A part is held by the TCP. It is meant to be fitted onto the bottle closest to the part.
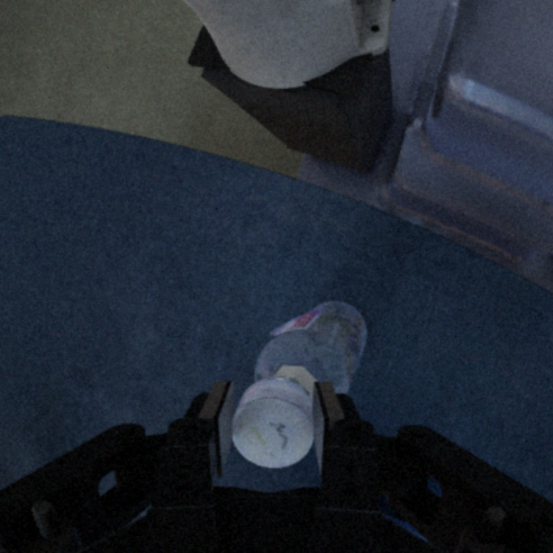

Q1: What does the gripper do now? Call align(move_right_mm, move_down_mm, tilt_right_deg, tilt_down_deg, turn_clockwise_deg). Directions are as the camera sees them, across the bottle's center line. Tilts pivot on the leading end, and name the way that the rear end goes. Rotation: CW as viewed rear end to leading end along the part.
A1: align(-0.8, 1.6, -12, -3, 0)
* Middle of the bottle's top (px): [283, 402]
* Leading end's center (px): [276, 410]
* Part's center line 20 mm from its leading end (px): [272, 433]
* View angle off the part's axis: 28 degrees
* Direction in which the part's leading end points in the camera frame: [0.11, -0.29, 0.95]
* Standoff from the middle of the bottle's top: 0.0139 m
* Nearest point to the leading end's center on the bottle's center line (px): [274, 413]
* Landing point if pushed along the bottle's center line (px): [285, 399]
